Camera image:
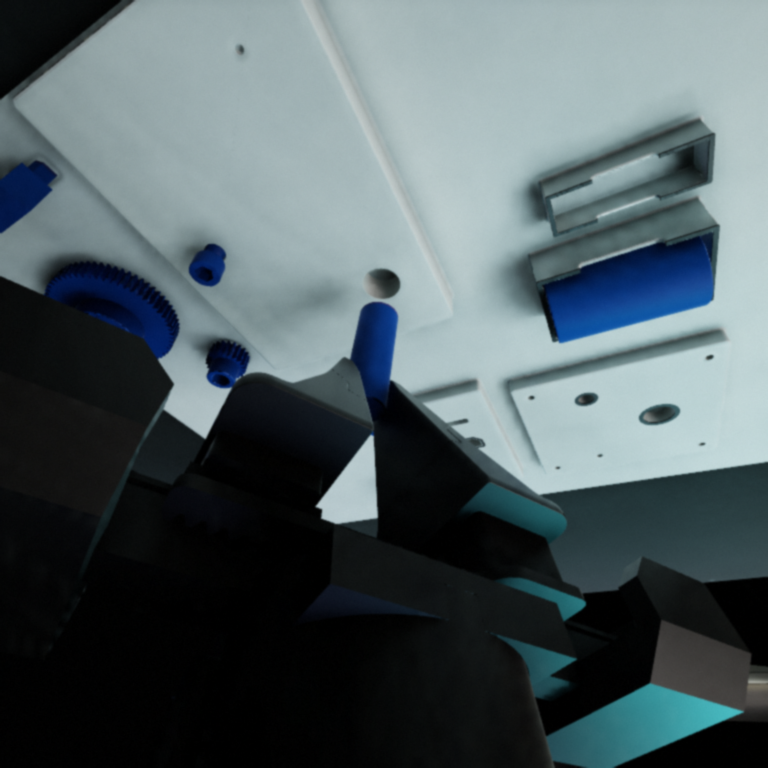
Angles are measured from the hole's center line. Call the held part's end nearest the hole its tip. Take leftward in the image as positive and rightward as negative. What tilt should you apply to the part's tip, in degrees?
3°

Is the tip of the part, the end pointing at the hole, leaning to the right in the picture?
Yes

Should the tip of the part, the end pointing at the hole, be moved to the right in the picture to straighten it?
No
